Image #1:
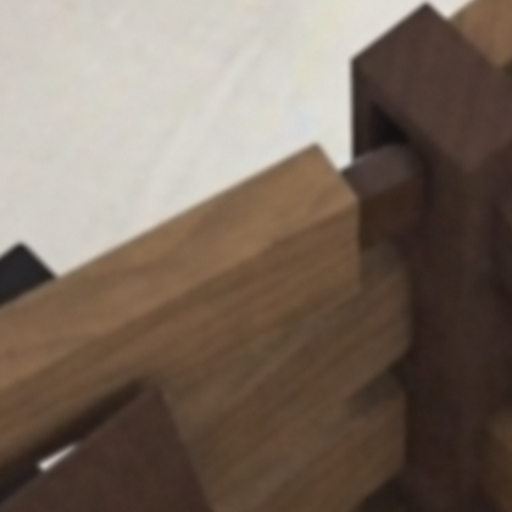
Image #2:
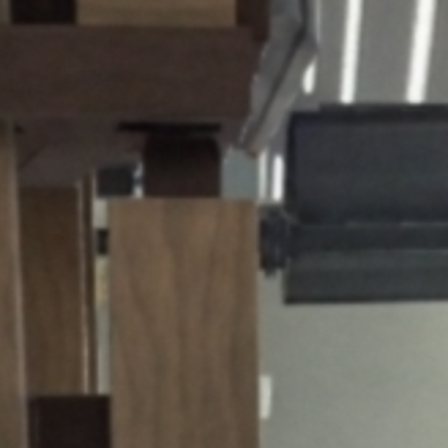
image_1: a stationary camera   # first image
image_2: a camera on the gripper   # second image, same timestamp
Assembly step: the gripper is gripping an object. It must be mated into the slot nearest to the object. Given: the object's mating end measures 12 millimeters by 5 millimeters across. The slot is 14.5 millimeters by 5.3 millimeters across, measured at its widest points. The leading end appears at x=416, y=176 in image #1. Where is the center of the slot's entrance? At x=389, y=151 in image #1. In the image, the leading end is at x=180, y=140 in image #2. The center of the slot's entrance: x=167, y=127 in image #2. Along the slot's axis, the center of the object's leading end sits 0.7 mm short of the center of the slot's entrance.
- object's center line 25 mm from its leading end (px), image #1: x=225, y=277
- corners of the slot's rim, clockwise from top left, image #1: x=372, y=102, x=406, y=135, x=405, y=199, x=372, y=166
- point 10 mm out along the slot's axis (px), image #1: x=323, y=202
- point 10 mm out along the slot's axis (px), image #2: x=168, y=198
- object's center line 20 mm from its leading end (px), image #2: x=183, y=270
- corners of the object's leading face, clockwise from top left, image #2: x=142, y=134, x=218, y=135, x=217, y=146, x=143, y=145
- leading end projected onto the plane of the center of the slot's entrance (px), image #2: x=180, y=135
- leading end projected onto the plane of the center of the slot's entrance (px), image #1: x=421, y=172
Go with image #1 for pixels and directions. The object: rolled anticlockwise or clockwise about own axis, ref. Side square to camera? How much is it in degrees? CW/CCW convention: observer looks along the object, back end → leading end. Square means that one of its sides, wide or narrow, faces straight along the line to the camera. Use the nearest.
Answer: 26° anticlockwise
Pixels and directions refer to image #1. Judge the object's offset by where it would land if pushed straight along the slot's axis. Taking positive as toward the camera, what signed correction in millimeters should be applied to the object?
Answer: -4.0 mm
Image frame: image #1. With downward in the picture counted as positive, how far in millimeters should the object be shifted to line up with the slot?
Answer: -4.1 mm
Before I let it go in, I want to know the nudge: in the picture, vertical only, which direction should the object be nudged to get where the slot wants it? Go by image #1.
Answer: Up
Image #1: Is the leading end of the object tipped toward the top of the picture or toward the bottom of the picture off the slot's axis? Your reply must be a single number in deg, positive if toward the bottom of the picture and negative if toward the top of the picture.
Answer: 10
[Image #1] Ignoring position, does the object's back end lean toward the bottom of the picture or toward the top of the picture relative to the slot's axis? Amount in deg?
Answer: 10° up
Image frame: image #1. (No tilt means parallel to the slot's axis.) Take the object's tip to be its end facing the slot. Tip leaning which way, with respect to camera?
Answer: Toward the camera.
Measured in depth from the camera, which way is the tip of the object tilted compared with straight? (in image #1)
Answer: Toward the camera
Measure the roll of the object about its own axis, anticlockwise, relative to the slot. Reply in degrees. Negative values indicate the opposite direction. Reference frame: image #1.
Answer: 0
